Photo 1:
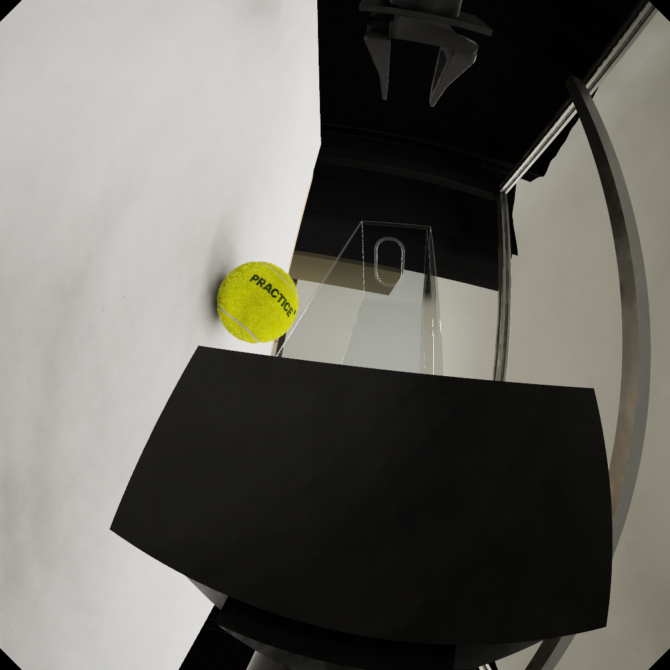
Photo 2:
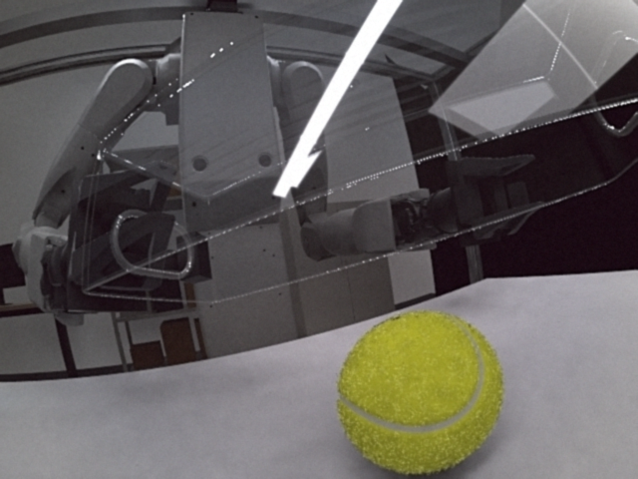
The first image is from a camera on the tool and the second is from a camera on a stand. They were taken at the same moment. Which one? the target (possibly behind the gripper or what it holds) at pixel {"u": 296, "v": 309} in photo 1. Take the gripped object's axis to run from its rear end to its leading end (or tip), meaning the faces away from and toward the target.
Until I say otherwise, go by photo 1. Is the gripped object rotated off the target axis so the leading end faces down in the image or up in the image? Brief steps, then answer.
Leading end at [337, 319]
50 mm back along its center line: [400, 325]
If it were straight, that would be at [398, 331]
The difference has a component of 6.2 px up in the image
At about 1.28 px/mm, that's 6.2 / 1.28 = 4.8 mm
Its rear end leans asin(4.8 / 50) = 6° that way, so its leading end points down in the image
So: Down
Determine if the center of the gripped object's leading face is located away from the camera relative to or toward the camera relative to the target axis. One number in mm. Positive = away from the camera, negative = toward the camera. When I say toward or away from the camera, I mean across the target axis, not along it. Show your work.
Photo 1: leading end at [337, 319], target at [296, 309]
Photo 2: leading end at [398, 228], target at [411, 316]
Let g be the gap along the axis, d the offset away from photo 1's camera, and s the offset downward in photo 1
s ≈ 2.5 mm
In photo 1 it looks 32.9 mm out along the axis: 0.99 g + 0.14 d = 32.9
In photo 2 it looks 0.2 mm across the axis (right is positive): 0.79 d - 0.62 s = 0.2
Solving: g = 32.9 mm, d = 2.2 mm
So: 2.2
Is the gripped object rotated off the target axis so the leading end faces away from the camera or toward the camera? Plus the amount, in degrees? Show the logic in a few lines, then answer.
If it were straight, the gripped object would be seen about 89° from end-on
It's seen about 77° from end-on
Its rear end leans 89 - 77 = 12° toward the camera, so its leading end points away from the camera
So: Away, 12 degrees
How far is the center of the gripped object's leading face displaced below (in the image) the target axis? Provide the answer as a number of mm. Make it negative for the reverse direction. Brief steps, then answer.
Leading end at [337, 319], target at [296, 309]
Gap along the axis ≈ 33.0 mm
Pushed straight on, it lands at [296, 312]
Its miss has a component of 3.1 px down in the image
Scale that way ≈ 1.26 px/mm
Offset = 3.1 / 1.26 = 2.5 mm
So: 2.5
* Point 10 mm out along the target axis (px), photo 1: [308, 311]
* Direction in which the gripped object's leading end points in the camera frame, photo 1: [-0.97, -0.09, 0.23]
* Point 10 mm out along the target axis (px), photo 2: [408, 290]
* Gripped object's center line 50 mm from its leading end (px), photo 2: [362, 117]
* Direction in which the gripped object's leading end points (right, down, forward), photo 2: [0.20, 0.94, -0.28]
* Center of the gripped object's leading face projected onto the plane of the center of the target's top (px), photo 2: [412, 318]
